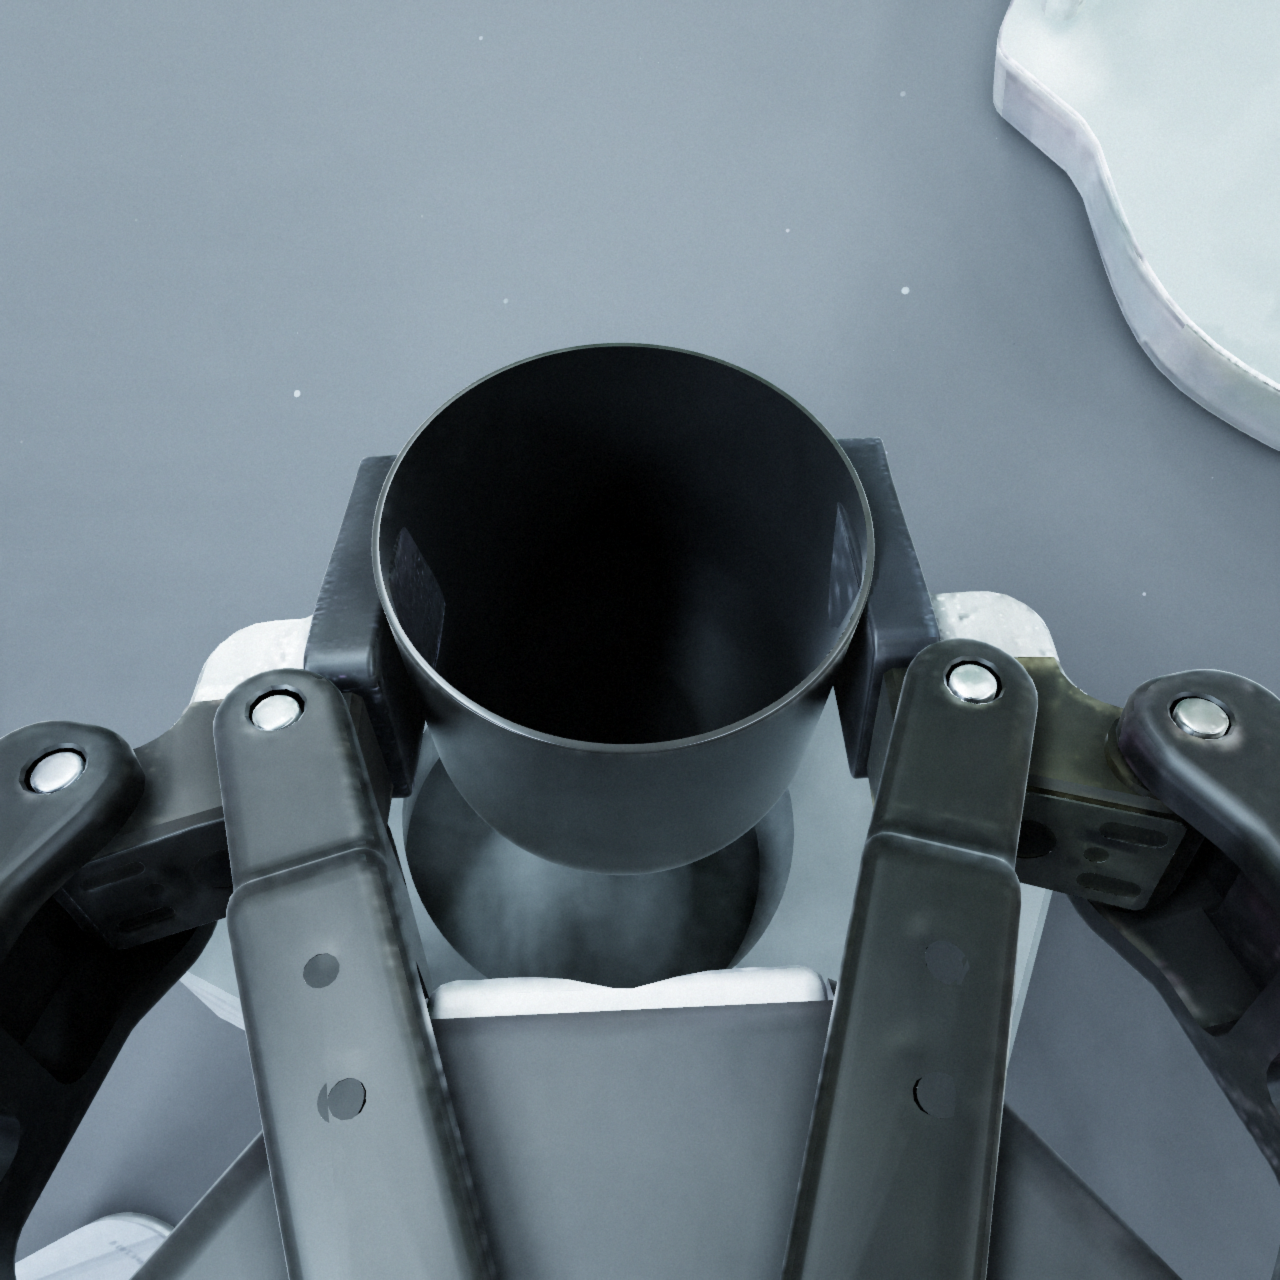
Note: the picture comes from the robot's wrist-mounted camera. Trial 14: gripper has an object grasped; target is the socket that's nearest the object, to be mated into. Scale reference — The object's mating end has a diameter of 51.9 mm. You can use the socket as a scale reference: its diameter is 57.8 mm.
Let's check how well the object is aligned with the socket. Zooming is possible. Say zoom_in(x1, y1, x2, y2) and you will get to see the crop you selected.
zoom_in(310, 440, 1060, 1190)
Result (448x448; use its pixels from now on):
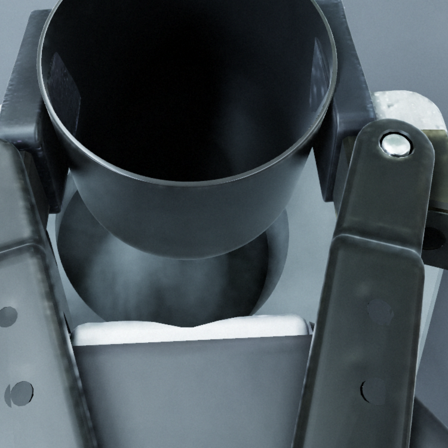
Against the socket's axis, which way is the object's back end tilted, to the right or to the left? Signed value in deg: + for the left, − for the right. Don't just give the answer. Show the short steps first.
Leading end at (186, 177)
50 mm back along its center line: (187, 60)
If it were straight, that would be at (227, 69)
The difference has a component of 40.8 px to the left
At about 5.54 px/mm, that's 40.8 / 5.54 = 7.4 mm
Its back end leans asin(7.4 / 50) = 9° that way, so its leading end points to the right
Answer: 9
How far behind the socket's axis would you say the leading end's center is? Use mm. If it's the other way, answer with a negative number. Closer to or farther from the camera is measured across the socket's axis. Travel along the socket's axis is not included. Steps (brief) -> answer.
Leading end at (186, 177), socket at (175, 220)
Gap along the axis ≈ 4.3 mm
Pushed straight in, it lands at (183, 184)
Its miss has a component of 37.2 px away from the viewer
Scale that way ≈ 3.74 px/mm
Offset = 37.2 / 3.74 = 9.9 mm
Answer: 9.9
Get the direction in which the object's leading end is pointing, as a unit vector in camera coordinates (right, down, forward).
[-0.02, 0.50, 0.86]
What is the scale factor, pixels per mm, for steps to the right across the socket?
4.1
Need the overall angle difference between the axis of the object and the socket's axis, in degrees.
9 degrees
